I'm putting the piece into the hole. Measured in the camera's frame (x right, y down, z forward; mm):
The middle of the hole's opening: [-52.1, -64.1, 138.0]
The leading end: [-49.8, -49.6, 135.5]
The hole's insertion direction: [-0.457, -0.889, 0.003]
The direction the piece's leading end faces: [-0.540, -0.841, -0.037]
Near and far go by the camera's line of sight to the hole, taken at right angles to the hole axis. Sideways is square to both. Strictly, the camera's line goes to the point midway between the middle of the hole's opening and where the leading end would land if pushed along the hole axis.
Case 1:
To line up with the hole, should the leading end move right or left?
right
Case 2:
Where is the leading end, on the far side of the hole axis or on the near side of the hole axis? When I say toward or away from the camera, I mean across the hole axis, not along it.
near side
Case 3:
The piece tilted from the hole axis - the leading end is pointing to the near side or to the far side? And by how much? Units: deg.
1.5° to the near side
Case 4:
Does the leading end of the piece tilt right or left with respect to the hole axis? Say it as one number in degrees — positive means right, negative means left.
-5.7
